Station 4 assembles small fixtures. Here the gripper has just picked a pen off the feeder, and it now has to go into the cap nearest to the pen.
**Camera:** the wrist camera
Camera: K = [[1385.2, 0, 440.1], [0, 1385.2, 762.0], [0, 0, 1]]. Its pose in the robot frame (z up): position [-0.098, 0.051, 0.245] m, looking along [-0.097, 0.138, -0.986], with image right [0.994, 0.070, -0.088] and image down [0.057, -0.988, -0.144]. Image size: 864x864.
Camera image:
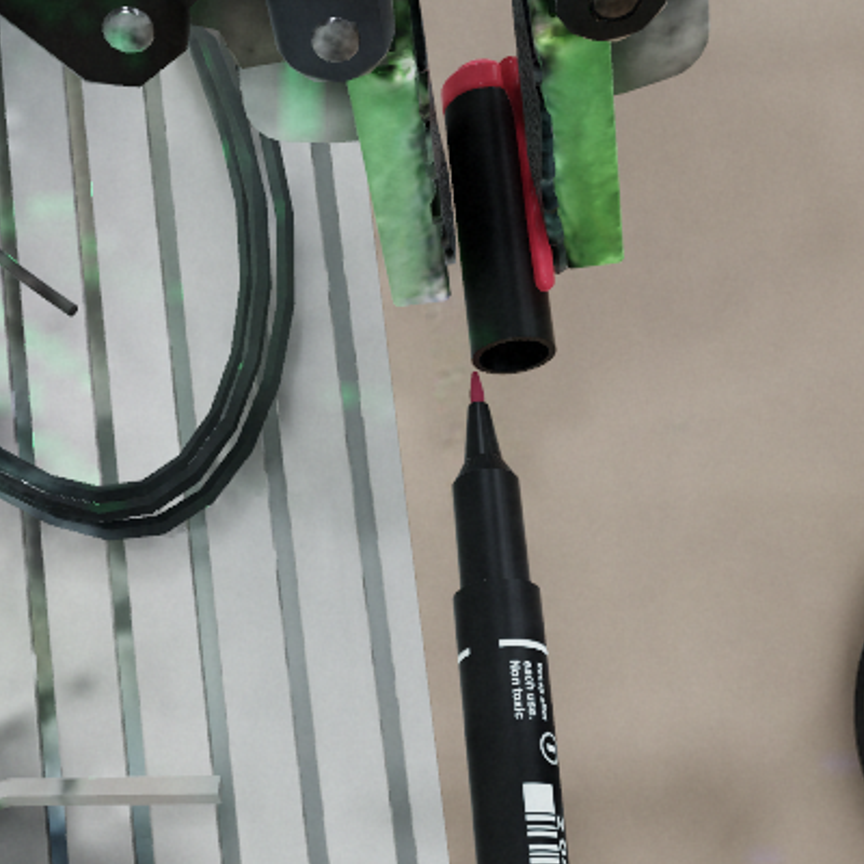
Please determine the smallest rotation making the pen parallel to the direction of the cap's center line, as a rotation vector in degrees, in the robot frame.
[8, 1, 1]
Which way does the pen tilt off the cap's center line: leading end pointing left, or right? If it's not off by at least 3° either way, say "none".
none
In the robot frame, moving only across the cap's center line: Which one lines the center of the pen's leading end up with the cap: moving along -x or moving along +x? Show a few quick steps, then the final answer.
Move right ≈ 5.2 mm, along [0.98, 0.18, 0.00]
Move farther from the camera ≈ -2.2 mm, along [0.00, 0.01, -1.00]
x: 5.2 × 0.98 + -2.2 × 0.0 = 5.1 mm
Answer: +x
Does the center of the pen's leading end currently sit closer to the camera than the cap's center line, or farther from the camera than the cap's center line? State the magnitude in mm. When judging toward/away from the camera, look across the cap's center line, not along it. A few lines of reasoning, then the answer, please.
Leading end at [474, 371], cap at [513, 356]
Gap along the axis ≈ 0.3 mm
Pushed straight in, it lands at [474, 369]
Its miss has a component of 7.3 px farther from the camera
Scale that way ≈ 3.32 px/mm
Offset = 7.3 / 3.32 = 2.2 mm
Answer: 2.2 mm farther
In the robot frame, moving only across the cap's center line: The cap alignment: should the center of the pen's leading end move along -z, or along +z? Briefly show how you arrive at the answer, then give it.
Move right ≈ 5.2 mm, along [0.98, 0.18, 0.00]
Move farther from the camera ≈ -2.2 mm, along [0.00, 0.01, -1.00]
z: 5.2 × 0.0 + -2.2 × -1.0 = 2.2 mm
Answer: +z
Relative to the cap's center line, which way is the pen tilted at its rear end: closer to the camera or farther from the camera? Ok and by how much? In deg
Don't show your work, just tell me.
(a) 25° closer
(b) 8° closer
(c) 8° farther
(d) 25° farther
b
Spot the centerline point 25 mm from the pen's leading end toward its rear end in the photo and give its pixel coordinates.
[492, 550]
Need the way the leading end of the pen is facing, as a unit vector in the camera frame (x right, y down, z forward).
[-0.08, -0.96, 0.27]
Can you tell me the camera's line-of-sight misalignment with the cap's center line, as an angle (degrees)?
66
